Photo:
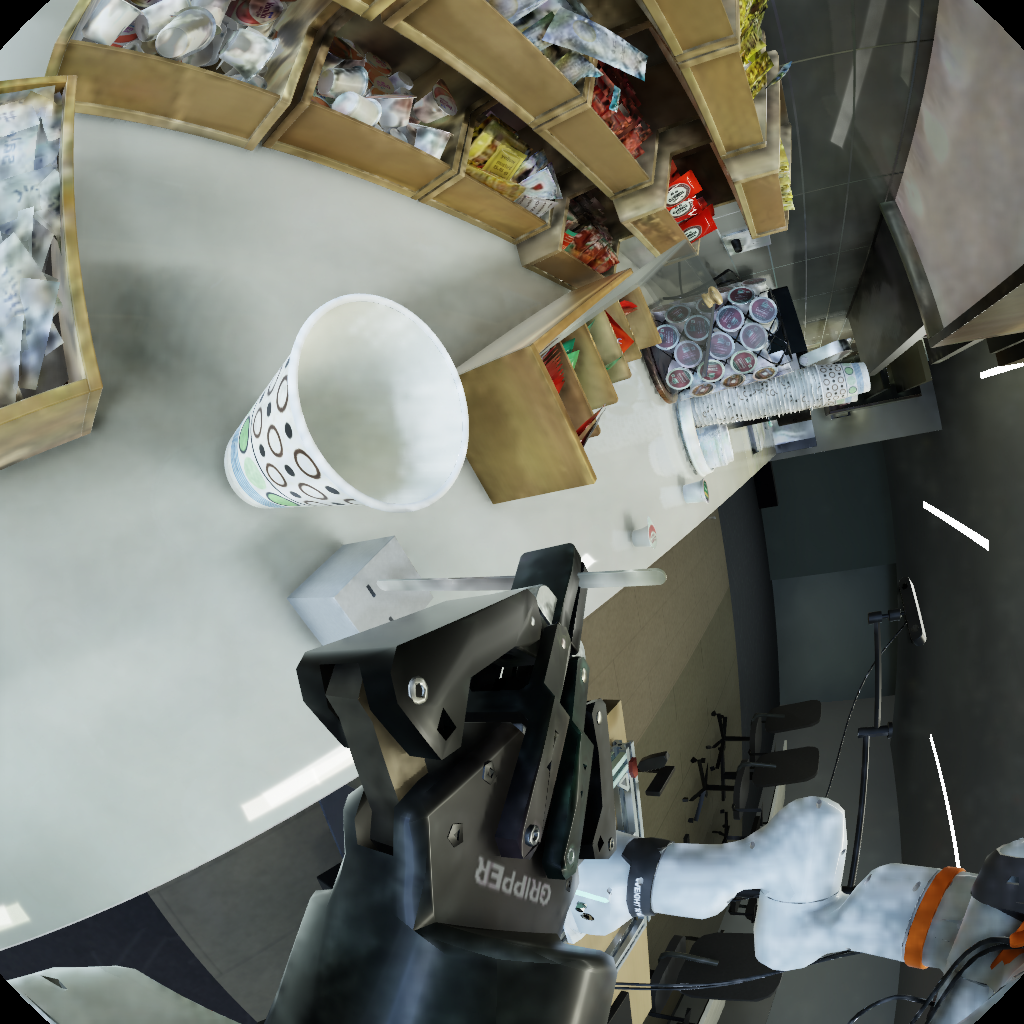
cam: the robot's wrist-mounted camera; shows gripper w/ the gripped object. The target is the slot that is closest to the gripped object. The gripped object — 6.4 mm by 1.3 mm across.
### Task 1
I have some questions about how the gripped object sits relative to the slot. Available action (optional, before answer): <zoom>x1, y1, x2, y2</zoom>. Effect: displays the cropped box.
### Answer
<zoom>330, 550, 430, 650</zoom>
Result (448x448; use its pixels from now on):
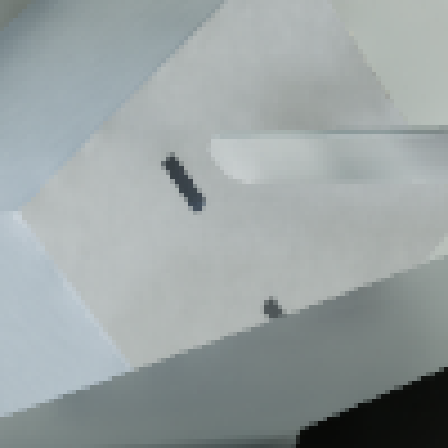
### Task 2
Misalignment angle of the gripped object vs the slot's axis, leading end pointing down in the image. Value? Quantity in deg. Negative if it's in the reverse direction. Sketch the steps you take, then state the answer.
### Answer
Leading end at [216, 156]
30 mm back along its center line: [403, 155]
If it were straight, that would be at [399, 144]
The difference has a component of 11.7 px down in the image
At about 10.07 px/mm, that's 11.7 / 10.07 = 1.2 mm
Its tail end leans asin(1.2 / 30) = 2° that way, so its leading end points up in the image
Final answer: -2
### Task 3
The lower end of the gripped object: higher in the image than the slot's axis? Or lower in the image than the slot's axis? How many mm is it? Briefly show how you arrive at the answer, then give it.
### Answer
Leading end at [216, 156], slot at [184, 183]
Gap along the axis ≈ 5.9 mm
Pushed straight in, it lands at [184, 158]
Its miss has a component of 24.6 px up in the image
Scale that way ≈ 8.99 px/mm
Offset = 24.6 / 8.99 = 2.7 mm
Final answer: 2.7 mm higher
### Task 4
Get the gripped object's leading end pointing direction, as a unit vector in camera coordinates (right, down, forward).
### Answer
[-0.81, 0.11, 0.57]
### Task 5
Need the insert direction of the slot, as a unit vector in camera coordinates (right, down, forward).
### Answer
[-0.80, 0.15, 0.58]
